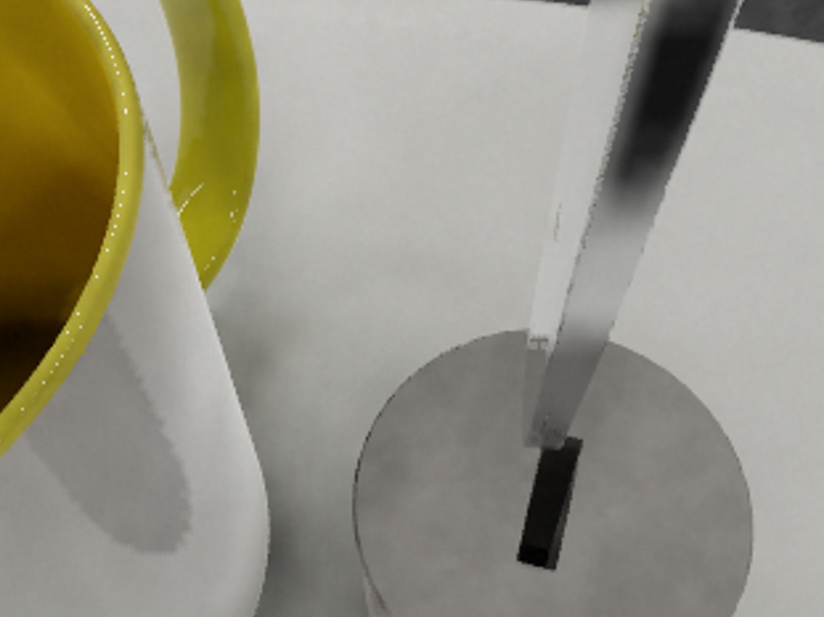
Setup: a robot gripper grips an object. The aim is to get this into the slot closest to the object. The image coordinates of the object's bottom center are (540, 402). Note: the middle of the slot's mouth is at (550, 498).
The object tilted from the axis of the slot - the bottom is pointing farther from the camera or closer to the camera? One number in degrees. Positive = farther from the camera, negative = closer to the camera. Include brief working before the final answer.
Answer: If it were straight, the object would be seen about 27° from end-on
It's seen about 19° from end-on
Its upper end leans 27 - 19 = 8° closer to the camera, so its bottom points farther from the camera
So: 8
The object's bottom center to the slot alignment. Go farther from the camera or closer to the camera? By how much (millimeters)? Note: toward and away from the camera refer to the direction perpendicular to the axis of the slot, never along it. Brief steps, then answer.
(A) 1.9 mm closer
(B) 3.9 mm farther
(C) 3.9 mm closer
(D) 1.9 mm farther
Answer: Bottom at (540, 402), slot at (550, 498)
Gap along the axis ≈ 14.2 mm
Pushed straight in, it lands at (528, 458)
Its miss has a component of 33.2 px farther from the camera
Scale that way ≈ 8.43 px/mm
Offset = 33.2 / 8.43 = 3.9 mm
So: C
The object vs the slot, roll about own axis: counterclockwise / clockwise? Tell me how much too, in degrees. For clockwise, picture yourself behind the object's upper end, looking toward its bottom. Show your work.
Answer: Across its bottom, its midline runs from (522, 401) to (557, 403)
Matched to the slot, that would run from (523, 398) to (557, 406)
So it's rolled about 11° counterclockwise
So: 11° counterclockwise
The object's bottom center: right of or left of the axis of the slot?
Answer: Left
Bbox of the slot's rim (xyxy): [515, 430, 583, 571]
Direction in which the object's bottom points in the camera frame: [0.06, 0.40, 0.91]
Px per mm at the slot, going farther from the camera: 8.6
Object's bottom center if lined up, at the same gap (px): (564, 445)
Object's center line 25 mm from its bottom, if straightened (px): (568, 264)
